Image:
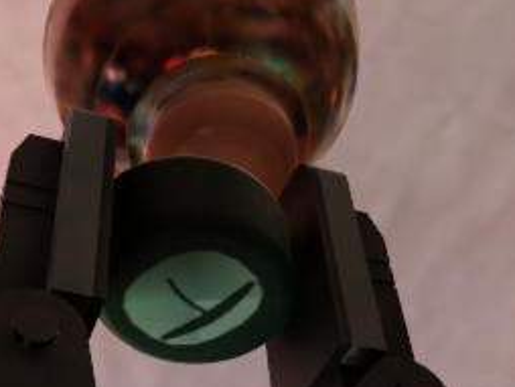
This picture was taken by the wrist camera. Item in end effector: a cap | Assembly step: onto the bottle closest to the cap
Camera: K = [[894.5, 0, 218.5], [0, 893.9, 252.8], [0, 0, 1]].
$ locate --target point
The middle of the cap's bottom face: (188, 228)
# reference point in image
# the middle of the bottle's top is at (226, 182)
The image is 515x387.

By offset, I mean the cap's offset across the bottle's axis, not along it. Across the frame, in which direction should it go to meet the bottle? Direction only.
right
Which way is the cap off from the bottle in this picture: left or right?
left
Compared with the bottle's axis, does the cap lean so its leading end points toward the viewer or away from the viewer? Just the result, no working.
toward
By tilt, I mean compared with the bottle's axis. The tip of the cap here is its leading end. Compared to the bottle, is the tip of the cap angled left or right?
Right.
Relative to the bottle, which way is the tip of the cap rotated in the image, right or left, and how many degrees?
Right, 3 degrees
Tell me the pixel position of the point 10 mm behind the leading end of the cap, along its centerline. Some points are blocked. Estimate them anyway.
(190, 272)
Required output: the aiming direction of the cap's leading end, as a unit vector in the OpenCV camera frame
[-0.06, -0.68, 0.73]
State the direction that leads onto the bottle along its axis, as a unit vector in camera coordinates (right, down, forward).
[-0.10, -0.57, 0.81]
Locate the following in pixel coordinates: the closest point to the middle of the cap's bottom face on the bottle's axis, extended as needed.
(234, 222)
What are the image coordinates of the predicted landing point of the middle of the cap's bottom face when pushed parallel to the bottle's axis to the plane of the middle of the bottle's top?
(182, 187)
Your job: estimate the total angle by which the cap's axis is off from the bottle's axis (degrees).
8
